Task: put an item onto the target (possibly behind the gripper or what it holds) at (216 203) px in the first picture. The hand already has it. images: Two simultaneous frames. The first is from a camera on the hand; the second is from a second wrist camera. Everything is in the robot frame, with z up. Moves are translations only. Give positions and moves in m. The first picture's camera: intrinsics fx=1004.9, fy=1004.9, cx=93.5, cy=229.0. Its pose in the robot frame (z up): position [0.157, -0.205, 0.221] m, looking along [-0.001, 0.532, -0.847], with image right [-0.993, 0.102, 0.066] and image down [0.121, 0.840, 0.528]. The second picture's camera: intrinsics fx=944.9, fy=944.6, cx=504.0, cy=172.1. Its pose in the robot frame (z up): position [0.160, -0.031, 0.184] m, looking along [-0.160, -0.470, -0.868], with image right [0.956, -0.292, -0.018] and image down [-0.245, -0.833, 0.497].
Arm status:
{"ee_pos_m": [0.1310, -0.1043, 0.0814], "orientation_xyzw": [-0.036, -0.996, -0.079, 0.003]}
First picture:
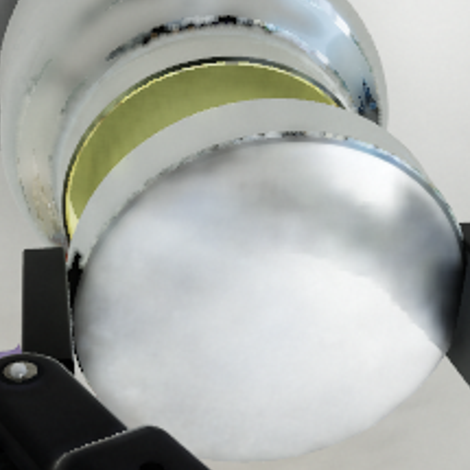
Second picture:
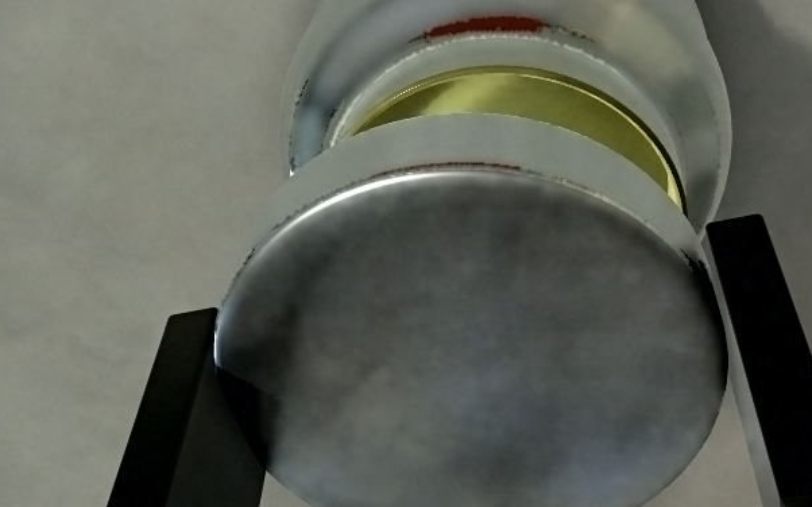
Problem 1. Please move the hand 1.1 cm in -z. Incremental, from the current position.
[0.0000, 0.0000, -0.0110]
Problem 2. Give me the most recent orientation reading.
[-0.036, -0.996, -0.079, 0.003]
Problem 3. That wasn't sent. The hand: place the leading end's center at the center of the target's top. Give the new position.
[0.1338, -0.1059, 0.0605]
